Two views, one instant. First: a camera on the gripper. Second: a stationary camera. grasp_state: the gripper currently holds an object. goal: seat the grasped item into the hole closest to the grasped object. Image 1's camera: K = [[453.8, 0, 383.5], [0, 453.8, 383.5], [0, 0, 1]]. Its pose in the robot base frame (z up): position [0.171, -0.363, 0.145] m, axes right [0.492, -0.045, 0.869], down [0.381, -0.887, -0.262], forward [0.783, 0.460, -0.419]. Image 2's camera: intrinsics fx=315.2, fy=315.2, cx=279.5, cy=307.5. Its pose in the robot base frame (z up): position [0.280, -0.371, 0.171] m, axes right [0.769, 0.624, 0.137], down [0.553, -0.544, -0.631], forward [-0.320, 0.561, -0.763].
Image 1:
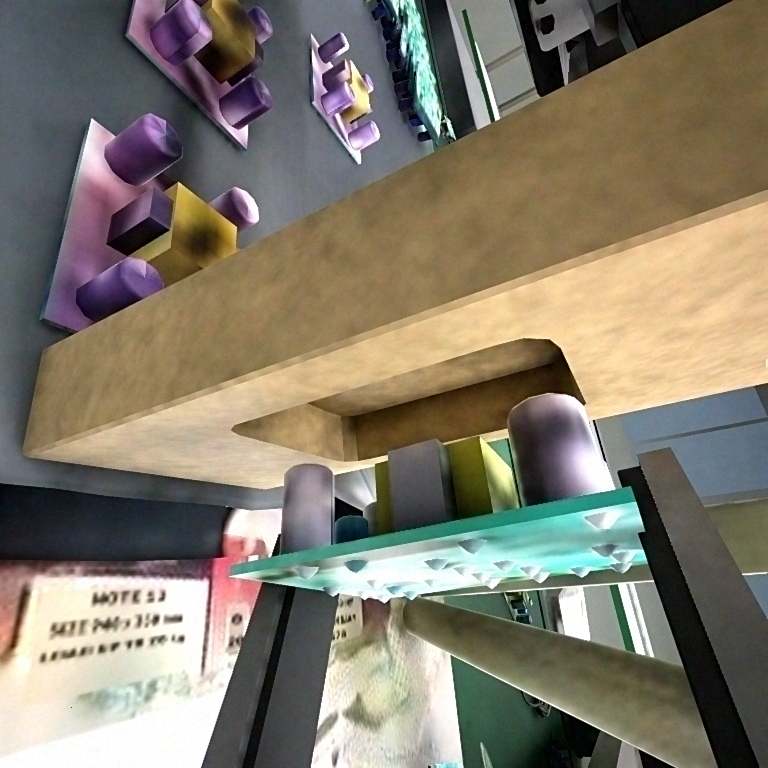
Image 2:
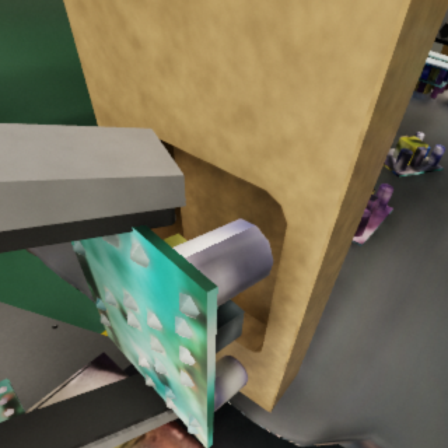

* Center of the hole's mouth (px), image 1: (415, 419)
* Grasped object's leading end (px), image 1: (448, 466)
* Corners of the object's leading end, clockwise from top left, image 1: (272, 467), (577, 380), (607, 465), (376, 514)
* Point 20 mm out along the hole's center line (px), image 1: (431, 544)
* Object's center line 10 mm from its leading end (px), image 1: (456, 525)
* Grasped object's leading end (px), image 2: (205, 285)
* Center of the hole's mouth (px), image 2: (207, 262)
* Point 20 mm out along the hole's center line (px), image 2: (142, 312)
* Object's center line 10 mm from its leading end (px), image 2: (166, 307)
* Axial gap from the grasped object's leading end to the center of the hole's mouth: 7.6 mm
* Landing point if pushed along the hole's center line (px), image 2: (227, 267)
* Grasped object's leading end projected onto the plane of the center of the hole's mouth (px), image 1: (441, 423)

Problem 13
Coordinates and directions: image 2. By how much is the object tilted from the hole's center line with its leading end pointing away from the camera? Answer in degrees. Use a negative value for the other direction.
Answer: -3

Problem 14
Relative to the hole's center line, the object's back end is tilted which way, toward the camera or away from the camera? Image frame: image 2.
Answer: Away

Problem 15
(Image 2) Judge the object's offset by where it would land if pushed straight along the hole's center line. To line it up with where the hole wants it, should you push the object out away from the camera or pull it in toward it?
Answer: Push out

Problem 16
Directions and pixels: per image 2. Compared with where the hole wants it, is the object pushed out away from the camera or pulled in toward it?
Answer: Pulled in

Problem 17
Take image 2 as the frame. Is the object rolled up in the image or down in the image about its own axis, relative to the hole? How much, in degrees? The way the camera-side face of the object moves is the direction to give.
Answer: 0°

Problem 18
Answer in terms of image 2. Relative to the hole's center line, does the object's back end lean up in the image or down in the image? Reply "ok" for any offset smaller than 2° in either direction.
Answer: Up

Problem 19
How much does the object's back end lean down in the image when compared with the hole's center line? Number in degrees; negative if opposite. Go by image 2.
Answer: -9
